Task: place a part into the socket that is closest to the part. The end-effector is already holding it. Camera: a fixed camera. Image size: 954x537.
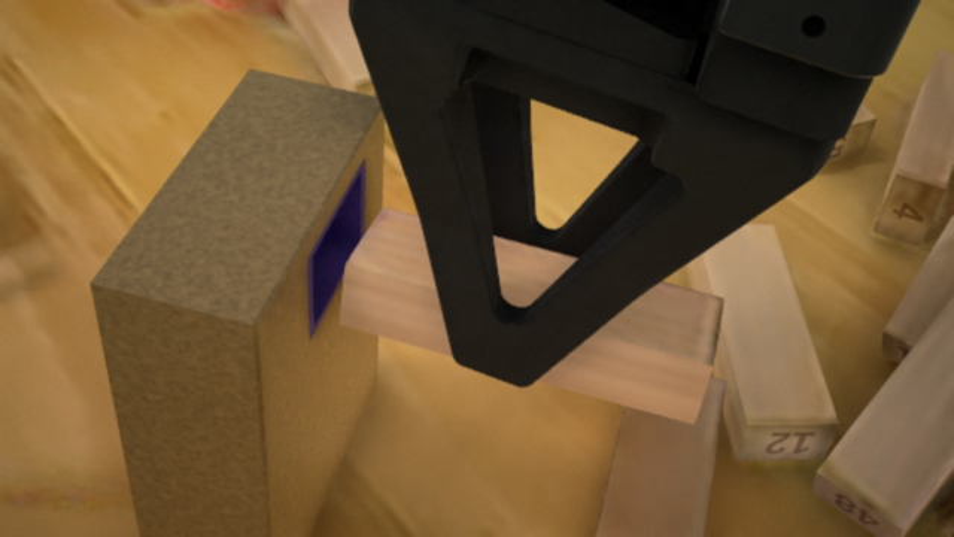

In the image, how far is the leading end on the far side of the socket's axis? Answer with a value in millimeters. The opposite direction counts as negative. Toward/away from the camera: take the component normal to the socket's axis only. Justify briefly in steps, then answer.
Leading end at (360, 263), socket at (338, 247)
Gap along the axis ≈ 4.7 mm
Pushed straight in, it lands at (336, 257)
Its miss has a component of 0.9 px away from the camera
Scale that way ≈ 1.37 px/mm
Offset = 0.9 / 1.37 = 0.7 mm
So: 0.7
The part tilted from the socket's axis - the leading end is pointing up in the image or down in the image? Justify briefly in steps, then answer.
Leading end at (360, 263)
50 mm back along its center line: (622, 335)
If it were straight, that would be at (624, 328)
The difference has a component of 7.4 px down in the image
At about 5.56 px/mm, that's 7.4 / 5.56 = 1.3 mm
Its back end leans asin(1.3 / 50) = 1° that way, so its leading end points up in the image
So: Up
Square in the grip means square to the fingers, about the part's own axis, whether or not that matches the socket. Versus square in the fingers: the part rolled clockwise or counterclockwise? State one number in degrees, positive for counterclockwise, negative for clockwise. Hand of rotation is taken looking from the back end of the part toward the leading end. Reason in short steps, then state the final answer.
Across its leading end, its midline runs from (357, 292) to (363, 233)
Square in the fingers, that would run from (357, 292) to (363, 233)
So it's rolled about 0°
So: 0
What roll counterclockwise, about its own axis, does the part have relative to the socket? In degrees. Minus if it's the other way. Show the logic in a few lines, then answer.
Across its leading end, its midline runs from (357, 292) to (363, 233)
Matched to the socket, that would run from (359, 289) to (361, 237)
So it's rolled about 9° clockwise
So: -9
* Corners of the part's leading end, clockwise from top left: (382, 205), (375, 263), (337, 324), (343, 264)
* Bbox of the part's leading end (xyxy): [337, 205, 382, 324]
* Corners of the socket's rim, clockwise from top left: (361, 169), (360, 239), (313, 328), (312, 257)
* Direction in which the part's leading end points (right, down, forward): [-0.96, -0.26, 0.13]
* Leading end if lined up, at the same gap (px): (362, 253)
